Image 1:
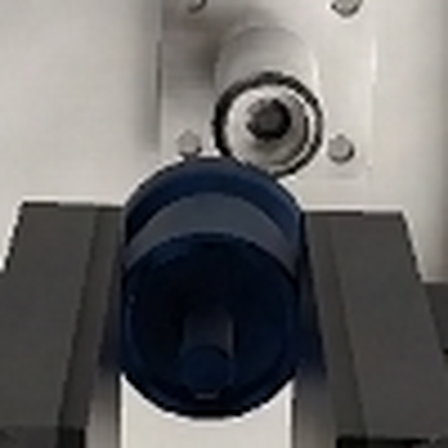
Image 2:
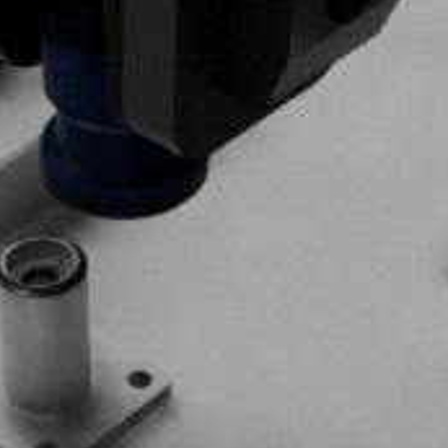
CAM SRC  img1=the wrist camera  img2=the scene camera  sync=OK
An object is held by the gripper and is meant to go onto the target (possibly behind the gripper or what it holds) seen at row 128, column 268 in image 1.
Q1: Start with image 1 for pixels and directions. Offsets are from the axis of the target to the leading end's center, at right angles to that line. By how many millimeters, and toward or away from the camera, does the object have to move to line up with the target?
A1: 6.7 mm toward the camera.

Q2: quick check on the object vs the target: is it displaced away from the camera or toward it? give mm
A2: away from the camera, 6.7 mm

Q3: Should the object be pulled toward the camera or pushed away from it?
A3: pulled

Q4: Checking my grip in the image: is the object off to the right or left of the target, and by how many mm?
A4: Left, 4.1 mm

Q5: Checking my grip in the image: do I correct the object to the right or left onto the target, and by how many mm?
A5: Right, 4.1 mm
